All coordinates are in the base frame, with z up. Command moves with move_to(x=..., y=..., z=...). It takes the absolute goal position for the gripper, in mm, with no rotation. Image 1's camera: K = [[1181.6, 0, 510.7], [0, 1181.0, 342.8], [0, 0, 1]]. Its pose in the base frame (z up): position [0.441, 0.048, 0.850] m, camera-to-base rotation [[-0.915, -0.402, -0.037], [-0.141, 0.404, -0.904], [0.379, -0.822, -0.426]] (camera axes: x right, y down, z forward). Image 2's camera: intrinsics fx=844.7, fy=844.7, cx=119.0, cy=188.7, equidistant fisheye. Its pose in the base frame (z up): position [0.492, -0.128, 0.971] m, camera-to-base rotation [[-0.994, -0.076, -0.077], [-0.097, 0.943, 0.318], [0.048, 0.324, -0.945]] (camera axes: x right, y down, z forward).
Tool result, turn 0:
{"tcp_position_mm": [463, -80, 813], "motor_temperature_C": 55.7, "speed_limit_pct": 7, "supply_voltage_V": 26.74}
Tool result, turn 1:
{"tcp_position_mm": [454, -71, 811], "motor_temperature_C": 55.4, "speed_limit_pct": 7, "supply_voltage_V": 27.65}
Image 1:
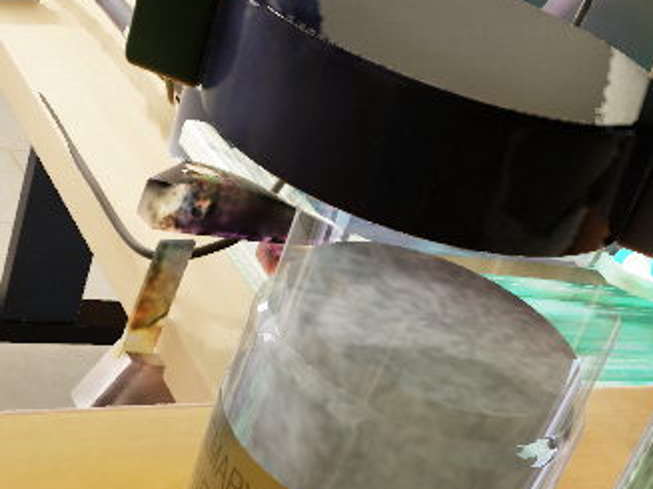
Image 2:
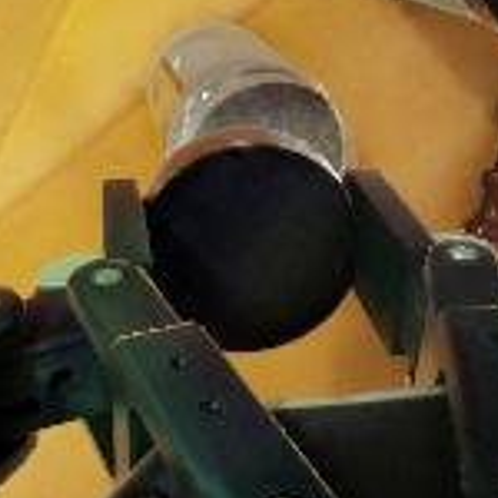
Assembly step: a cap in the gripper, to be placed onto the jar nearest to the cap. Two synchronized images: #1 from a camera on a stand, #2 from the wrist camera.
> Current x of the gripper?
454

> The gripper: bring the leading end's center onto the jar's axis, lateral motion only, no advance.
move_to(x=446, y=-80, z=811)

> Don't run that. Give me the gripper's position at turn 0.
[463, -80, 813]
